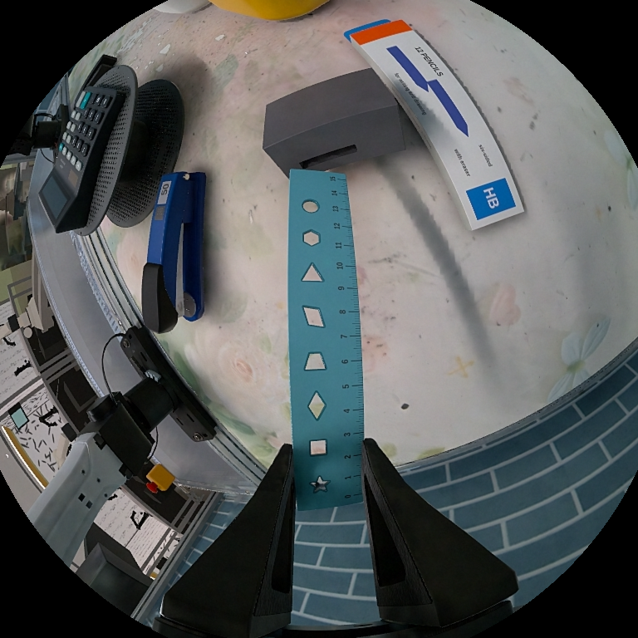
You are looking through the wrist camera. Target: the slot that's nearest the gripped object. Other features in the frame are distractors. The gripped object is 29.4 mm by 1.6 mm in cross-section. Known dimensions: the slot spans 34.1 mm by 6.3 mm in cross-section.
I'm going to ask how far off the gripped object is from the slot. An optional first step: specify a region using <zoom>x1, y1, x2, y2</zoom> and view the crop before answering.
<zoom>240, 80, 520, 360</zoom>
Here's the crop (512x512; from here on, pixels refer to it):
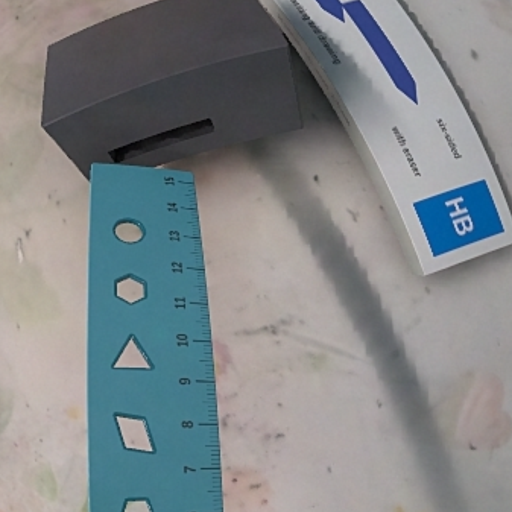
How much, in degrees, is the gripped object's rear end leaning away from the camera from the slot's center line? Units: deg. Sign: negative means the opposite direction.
0
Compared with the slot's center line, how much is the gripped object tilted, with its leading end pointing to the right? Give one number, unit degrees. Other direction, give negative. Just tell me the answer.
4
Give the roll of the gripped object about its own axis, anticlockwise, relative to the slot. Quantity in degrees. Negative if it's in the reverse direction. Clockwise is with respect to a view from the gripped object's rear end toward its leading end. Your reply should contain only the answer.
-32
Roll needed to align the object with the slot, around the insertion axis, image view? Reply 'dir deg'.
ccw 32
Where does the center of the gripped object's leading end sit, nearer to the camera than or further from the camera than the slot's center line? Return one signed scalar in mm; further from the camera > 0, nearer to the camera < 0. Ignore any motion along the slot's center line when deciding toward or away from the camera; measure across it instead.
-4.1
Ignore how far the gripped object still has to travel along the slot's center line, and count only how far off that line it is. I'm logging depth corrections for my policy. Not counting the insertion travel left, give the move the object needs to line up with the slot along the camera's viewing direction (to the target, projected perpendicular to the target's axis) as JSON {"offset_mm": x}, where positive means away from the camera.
{"offset_mm": 4.1}
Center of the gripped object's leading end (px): (142, 168)
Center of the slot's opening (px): (160, 140)
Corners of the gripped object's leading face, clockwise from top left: (91, 162), (193, 172), (192, 175), (91, 166)
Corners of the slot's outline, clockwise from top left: (107, 152), (210, 117), (215, 131), (115, 163)
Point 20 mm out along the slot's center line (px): (169, 183)
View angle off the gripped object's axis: 45 deg
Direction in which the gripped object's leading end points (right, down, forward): [-0.03, -0.98, 0.17]
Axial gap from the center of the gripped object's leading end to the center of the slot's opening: 15.9 mm
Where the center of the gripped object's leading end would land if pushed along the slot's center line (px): (138, 134)
